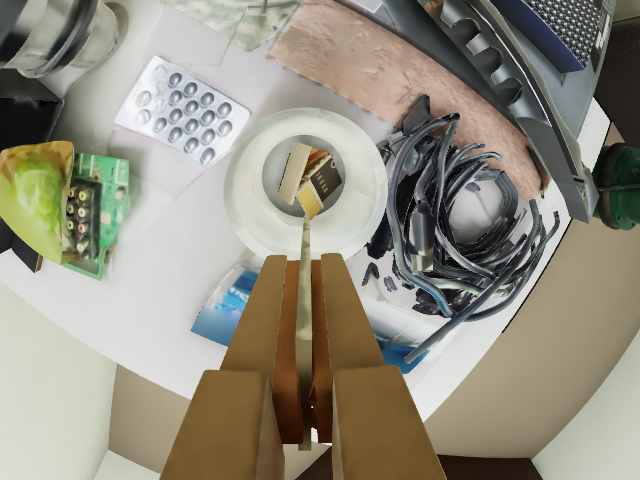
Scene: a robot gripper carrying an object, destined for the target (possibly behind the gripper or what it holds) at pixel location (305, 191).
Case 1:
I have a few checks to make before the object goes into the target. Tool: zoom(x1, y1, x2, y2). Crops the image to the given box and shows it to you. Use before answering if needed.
zoom(150, 10, 500, 360)
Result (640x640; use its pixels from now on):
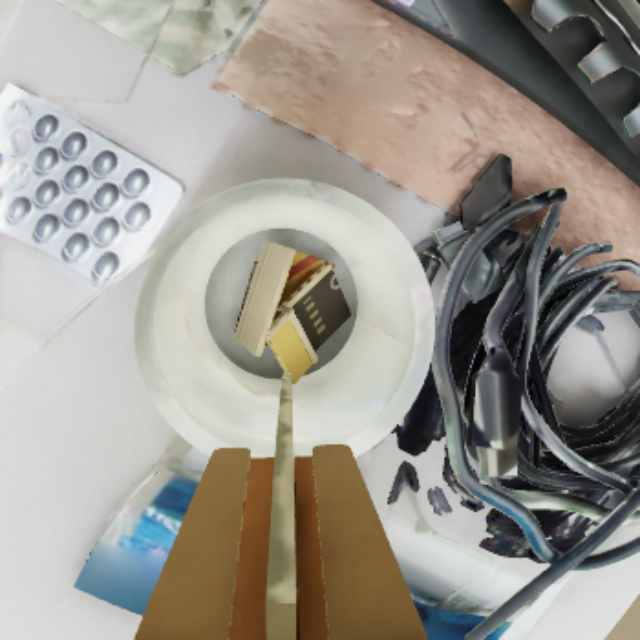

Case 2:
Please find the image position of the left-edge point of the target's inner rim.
[138, 336]

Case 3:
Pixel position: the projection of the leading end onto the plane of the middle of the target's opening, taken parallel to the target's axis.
[286, 363]

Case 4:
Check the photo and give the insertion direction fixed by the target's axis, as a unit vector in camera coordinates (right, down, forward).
[-0.06, -0.30, 0.95]

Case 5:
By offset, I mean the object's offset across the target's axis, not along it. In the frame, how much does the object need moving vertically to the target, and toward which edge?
9 mm, toward the top edge

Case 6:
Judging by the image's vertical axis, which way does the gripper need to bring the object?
Up

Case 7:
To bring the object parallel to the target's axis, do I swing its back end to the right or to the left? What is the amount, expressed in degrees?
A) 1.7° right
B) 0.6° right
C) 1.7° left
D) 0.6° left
A

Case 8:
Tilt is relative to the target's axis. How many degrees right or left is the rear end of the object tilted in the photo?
1.7° left.

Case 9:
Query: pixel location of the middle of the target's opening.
[285, 332]

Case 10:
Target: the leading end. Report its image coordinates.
[287, 374]

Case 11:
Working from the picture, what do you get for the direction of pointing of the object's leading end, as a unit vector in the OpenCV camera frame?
[-0.04, -0.28, 0.96]

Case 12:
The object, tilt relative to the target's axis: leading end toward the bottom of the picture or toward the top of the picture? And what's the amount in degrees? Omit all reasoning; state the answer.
1.3° down

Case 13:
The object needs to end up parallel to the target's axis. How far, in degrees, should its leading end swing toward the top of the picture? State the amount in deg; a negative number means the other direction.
1.3

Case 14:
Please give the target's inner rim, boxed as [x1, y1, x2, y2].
[139, 183, 428, 470]

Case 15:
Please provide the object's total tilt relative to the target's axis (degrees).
2.1
